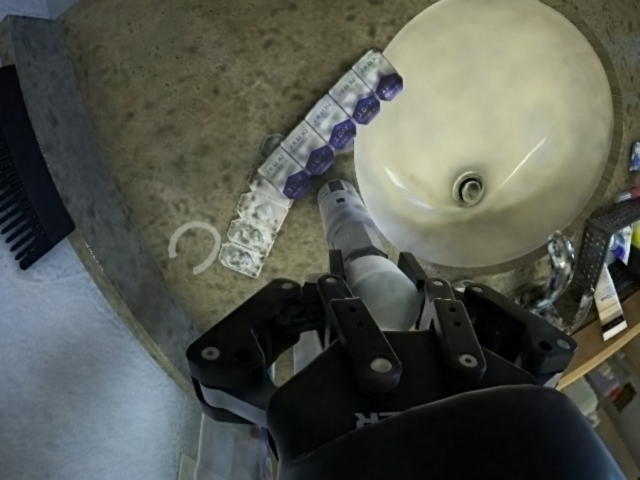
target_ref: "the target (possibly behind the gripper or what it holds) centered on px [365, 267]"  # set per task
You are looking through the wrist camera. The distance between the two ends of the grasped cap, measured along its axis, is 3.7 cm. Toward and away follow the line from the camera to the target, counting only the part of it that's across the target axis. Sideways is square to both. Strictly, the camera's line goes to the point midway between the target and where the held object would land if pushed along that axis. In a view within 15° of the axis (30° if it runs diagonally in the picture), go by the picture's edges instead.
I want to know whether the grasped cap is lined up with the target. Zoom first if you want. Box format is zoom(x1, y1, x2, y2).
zoom(270, 220, 440, 390)
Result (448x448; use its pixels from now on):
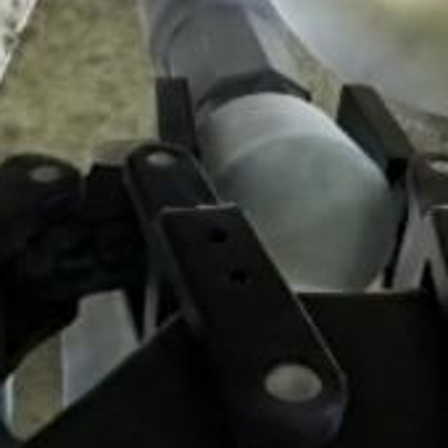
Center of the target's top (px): [250, 126]
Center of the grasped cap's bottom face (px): [265, 171]
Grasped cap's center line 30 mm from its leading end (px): [291, 221]
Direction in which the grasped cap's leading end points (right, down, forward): [0.01, -0.14, 0.99]
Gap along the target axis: 13.8 mm
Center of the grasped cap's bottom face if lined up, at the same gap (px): [264, 163]
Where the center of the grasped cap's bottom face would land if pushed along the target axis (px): [251, 134]
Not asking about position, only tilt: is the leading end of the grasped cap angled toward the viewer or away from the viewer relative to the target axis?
Away
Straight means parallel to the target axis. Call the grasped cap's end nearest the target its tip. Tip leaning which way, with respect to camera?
Away from the camera.
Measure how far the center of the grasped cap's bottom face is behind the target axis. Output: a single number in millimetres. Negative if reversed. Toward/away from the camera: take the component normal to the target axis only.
2.2
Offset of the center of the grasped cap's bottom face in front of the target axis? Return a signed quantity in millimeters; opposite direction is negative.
-2.2
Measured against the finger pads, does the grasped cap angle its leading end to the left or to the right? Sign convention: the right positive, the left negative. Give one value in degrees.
1
